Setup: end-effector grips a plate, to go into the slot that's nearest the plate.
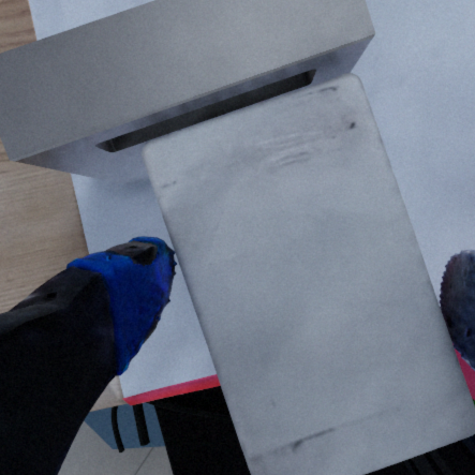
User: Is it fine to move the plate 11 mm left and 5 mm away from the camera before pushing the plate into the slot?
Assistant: No. Tilt the plate's back end 5° away from the camera, pivoting on its leading end. Then make that move, and push it straight in.
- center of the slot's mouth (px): (208, 112)
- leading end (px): (249, 112)
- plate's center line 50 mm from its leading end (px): (308, 282)
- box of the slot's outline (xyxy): [92, 67, 317, 153]
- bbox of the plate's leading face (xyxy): [137, 66, 357, 152]
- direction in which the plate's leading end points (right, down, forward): [-0.33, -0.95, 0.00]
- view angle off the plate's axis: 72°
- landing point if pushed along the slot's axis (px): (243, 95)
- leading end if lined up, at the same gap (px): (214, 128)
